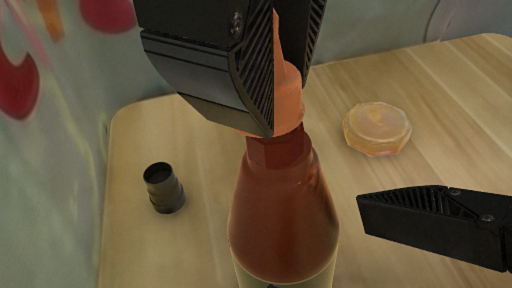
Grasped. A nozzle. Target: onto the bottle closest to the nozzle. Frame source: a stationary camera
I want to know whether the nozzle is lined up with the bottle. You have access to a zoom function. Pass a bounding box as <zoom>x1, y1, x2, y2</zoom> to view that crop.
<zoom>200, 40, 340, 180</zoom>
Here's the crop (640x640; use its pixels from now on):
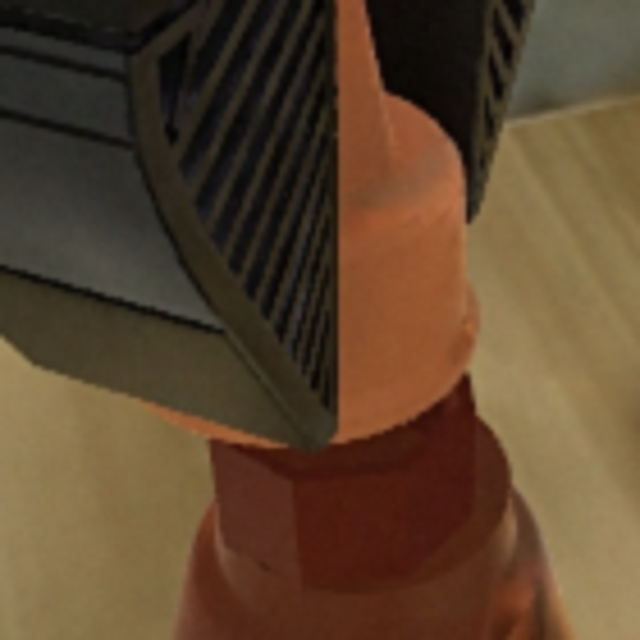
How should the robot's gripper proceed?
Tilt the nozzle's upper end 3° left and 6° closer to the camera, pivoting on its leading end. Shift the nozzle 3.6 mm right and 1.6 mm closer to the camera. Then guide it straight on.
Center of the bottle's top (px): (335, 381)
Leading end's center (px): (290, 331)
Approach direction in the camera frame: [0.08, 0.69, 0.72]
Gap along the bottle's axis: 4.9 mm
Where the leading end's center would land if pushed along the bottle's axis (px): (293, 372)
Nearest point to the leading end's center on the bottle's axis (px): (333, 340)
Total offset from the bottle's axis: 4.0 mm
